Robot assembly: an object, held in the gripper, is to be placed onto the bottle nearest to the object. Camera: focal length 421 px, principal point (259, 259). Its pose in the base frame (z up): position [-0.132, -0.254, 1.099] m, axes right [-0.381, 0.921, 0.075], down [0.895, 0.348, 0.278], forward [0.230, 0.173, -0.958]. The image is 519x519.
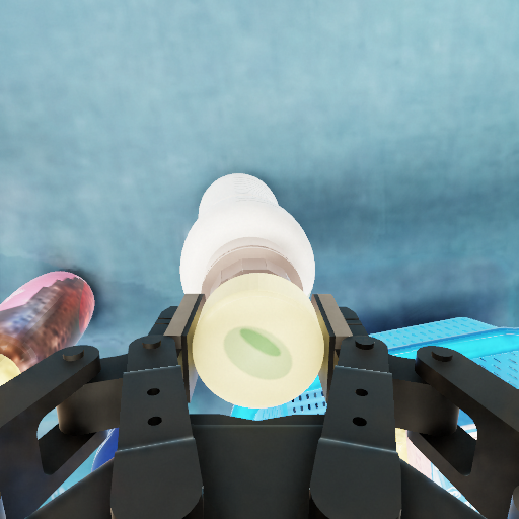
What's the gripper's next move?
Tilt the object's back end 4° to the right, pivoting on its leading end. Then slide it straight on.
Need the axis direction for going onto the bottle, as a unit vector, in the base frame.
[0.00, 0.00, -1.00]
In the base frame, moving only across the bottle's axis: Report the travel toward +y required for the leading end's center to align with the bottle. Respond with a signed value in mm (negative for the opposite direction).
-0.2
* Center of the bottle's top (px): (255, 312)
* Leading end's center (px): (258, 327)
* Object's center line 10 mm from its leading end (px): (258, 341)
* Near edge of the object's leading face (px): (249, 272)
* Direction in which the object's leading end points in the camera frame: [0.00, -0.29, 0.96]
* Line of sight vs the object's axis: 26°
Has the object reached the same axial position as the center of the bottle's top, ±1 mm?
No
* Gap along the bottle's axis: 12.6 mm
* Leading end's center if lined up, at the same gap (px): (257, 327)
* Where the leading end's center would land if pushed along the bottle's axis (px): (255, 312)
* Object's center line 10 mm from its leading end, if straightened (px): (260, 340)
